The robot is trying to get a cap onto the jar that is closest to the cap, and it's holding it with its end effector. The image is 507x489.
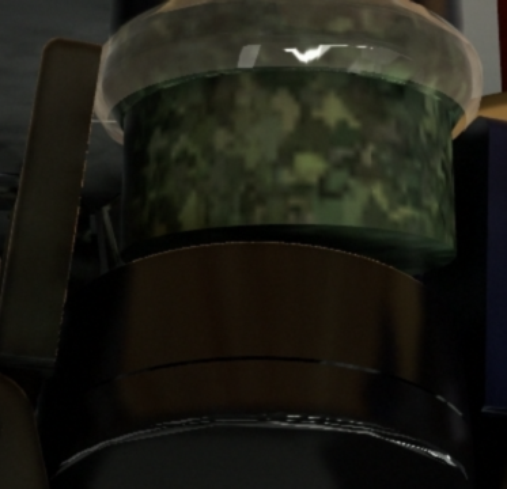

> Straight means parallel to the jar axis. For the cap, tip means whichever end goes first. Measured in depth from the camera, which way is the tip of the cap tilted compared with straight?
Away from the camera
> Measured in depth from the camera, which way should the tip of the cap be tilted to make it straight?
Toward the camera
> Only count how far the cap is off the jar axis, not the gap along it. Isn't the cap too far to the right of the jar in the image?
No
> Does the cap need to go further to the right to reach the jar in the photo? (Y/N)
Y
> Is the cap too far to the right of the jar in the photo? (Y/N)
N
